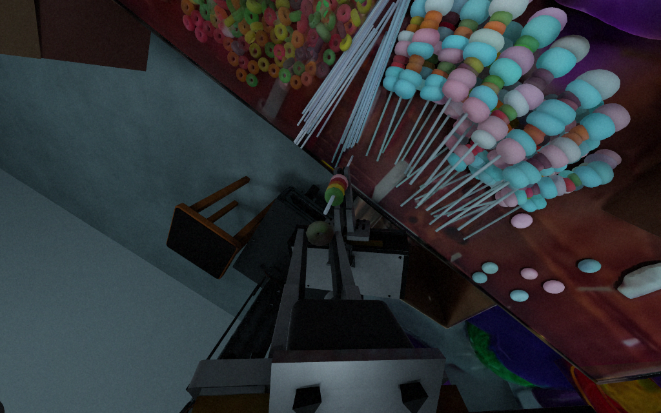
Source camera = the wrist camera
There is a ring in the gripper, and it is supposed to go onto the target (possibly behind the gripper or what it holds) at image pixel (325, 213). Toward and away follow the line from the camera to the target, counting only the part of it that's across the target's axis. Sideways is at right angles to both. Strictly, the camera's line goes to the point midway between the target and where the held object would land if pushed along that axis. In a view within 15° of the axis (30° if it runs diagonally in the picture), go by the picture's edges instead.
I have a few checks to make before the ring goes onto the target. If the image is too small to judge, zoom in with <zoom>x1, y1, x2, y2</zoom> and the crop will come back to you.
<zoom>260, 170, 360, 270</zoom>
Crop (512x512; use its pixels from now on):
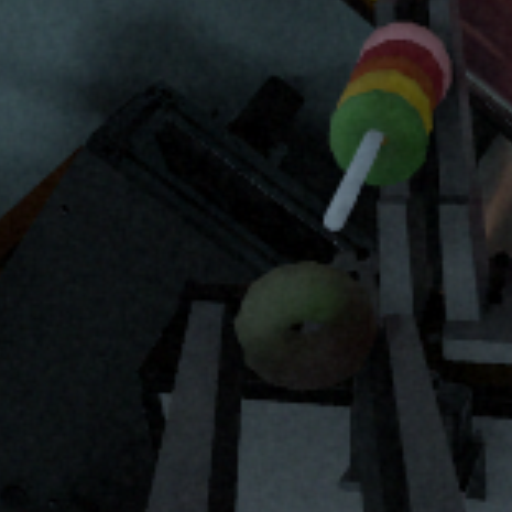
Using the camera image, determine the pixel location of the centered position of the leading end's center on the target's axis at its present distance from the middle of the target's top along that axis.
[289, 306]
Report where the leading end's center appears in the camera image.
[305, 308]
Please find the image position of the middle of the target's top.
[332, 222]
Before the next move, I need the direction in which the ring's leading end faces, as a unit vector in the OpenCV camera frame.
[-0.06, -0.53, 0.85]
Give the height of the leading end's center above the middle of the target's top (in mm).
22.3 mm
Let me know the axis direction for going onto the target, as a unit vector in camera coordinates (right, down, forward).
[0.23, -0.47, 0.85]
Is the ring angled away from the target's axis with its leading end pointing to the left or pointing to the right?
left
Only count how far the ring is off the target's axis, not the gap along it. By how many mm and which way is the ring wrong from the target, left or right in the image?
2.0 mm right
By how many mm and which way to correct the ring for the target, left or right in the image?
2.0 mm left
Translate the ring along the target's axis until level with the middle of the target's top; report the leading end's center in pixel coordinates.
[346, 224]
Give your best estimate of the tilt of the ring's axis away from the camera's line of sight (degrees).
39°
